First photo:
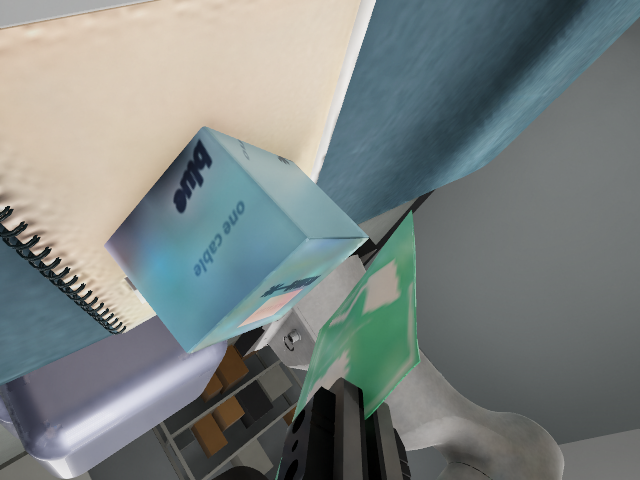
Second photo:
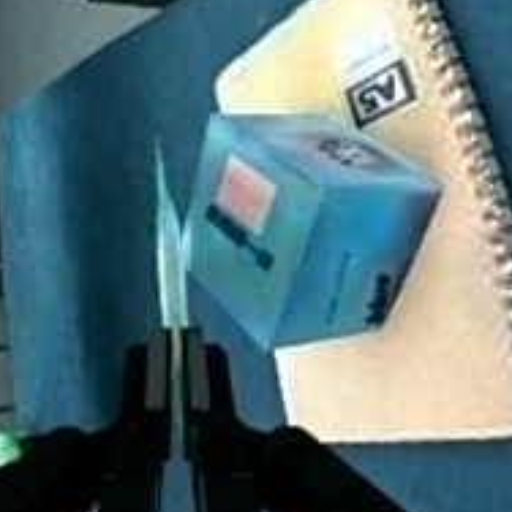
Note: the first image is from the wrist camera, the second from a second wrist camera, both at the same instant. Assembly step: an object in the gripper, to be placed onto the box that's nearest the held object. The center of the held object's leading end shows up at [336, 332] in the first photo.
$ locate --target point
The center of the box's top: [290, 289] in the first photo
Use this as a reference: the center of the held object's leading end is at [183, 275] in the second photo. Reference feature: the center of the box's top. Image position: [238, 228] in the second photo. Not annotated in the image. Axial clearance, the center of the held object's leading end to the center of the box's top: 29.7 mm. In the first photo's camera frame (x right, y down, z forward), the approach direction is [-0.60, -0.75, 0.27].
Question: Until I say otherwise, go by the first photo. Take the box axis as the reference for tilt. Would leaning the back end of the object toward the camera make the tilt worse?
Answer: No

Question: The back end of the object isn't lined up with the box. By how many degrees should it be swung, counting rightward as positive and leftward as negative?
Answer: -24°

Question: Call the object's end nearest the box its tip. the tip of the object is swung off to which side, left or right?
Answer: left

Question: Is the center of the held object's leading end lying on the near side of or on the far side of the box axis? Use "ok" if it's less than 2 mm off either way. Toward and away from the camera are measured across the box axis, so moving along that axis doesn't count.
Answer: Near side

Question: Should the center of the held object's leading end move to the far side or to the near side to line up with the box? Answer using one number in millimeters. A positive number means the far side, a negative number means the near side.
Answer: 16.4

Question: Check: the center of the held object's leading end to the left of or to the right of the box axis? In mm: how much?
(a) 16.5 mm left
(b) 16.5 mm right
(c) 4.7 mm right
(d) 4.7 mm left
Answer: c
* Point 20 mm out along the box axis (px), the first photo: [316, 323]
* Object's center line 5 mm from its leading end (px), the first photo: [346, 338]
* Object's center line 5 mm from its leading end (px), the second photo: [170, 276]
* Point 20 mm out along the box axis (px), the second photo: [195, 231]
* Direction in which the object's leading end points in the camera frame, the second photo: [1.00, -0.08, -0.03]
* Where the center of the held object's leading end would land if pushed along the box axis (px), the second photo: [248, 269]
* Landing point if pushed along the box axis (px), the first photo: [294, 276]

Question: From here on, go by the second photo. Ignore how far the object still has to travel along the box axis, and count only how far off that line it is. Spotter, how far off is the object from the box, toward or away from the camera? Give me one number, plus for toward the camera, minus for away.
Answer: +4.6 mm

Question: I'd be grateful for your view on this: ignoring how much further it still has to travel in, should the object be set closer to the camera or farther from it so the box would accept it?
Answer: farther
